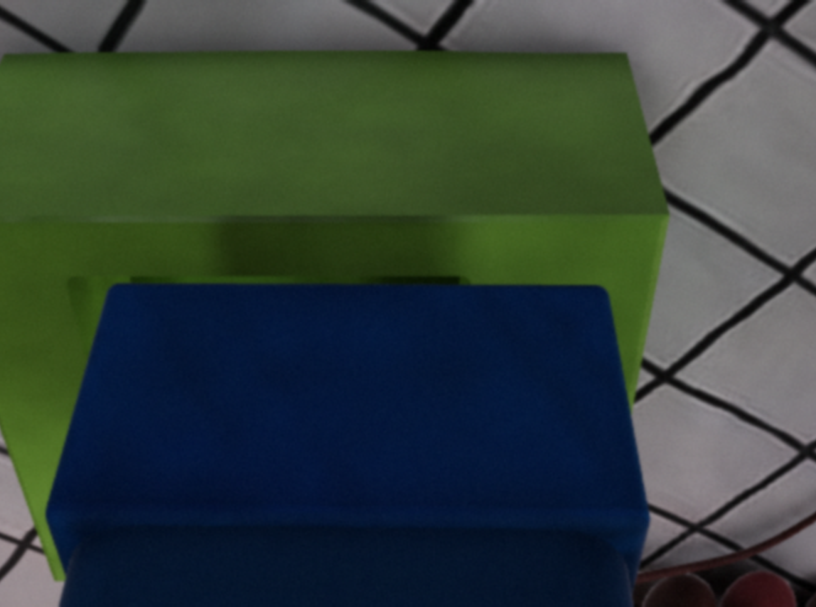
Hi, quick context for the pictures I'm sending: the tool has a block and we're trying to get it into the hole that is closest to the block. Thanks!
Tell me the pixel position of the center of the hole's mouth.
(281, 413)
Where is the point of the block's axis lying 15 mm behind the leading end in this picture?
(358, 527)
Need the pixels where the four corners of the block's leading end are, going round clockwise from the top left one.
(106, 277), (609, 279), (561, 570), (173, 566)
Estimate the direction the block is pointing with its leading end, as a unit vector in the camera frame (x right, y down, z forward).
[0.02, -0.68, 0.73]
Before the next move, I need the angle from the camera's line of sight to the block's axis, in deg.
49.9
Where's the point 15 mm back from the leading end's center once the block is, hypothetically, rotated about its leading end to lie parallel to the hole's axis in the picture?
(358, 526)
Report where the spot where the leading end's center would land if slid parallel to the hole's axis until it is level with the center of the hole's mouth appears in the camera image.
(367, 305)
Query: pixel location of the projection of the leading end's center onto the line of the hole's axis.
(267, 548)
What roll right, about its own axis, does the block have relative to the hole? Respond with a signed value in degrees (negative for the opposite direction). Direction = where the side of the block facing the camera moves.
0.3
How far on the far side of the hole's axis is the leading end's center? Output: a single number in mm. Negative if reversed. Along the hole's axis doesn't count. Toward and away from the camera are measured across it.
-27.8
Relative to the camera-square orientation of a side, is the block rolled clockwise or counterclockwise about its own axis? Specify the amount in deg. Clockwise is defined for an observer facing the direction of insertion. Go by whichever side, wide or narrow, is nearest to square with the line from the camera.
2.7 deg counterclockwise
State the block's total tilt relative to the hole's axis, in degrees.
0.5
